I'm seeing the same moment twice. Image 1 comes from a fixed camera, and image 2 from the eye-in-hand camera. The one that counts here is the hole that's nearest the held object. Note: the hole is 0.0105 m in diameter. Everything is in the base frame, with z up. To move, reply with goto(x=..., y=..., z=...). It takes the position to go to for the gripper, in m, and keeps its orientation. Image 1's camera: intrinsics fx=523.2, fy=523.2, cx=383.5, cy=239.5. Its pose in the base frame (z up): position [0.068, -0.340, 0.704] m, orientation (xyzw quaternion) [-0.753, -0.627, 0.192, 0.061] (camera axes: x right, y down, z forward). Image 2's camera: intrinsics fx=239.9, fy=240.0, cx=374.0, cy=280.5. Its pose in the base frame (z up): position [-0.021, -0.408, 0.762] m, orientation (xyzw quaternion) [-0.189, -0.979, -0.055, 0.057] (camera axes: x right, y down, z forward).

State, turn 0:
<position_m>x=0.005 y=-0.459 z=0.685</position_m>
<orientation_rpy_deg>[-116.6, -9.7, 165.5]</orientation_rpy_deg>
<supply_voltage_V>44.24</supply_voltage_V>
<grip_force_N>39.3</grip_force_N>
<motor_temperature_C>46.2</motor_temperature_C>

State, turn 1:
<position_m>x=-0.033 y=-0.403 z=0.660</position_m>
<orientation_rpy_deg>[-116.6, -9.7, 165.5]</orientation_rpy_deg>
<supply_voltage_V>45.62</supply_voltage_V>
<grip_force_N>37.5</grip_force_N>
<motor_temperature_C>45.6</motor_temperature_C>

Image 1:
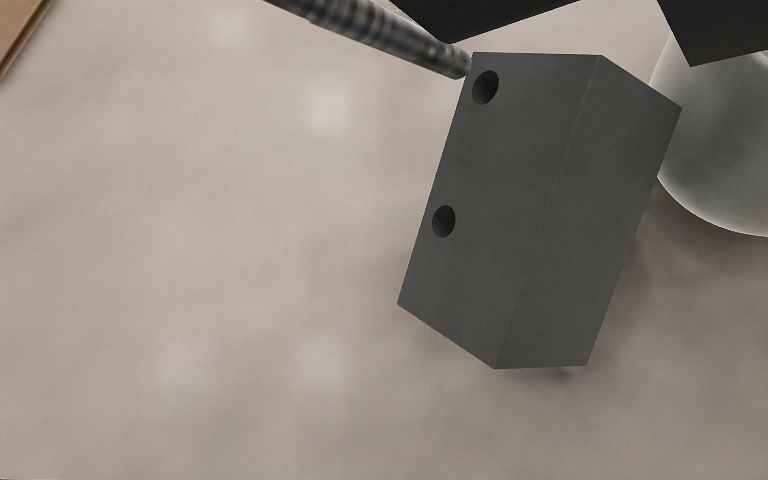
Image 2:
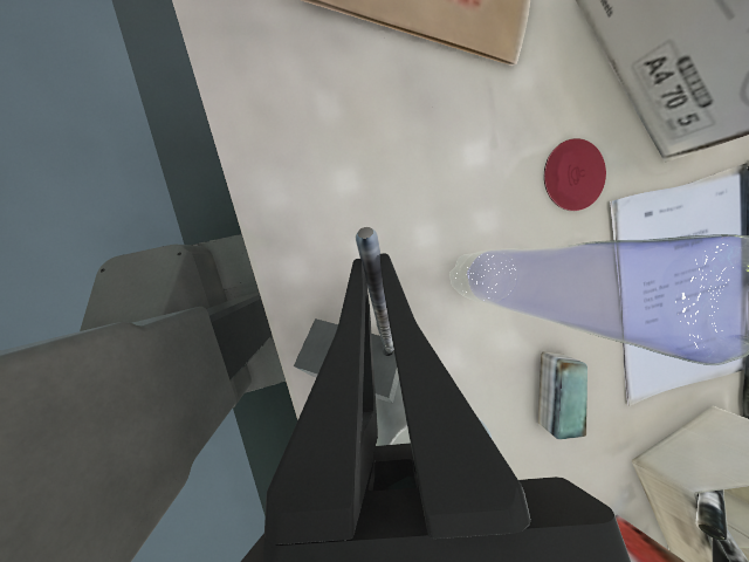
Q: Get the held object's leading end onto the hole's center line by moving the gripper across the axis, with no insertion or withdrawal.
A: goto(x=-0.031, y=-0.405, z=0.659)
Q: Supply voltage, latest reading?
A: 45.62 V
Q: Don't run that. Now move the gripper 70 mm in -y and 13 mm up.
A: goto(x=-0.033, y=-0.473, z=0.673)
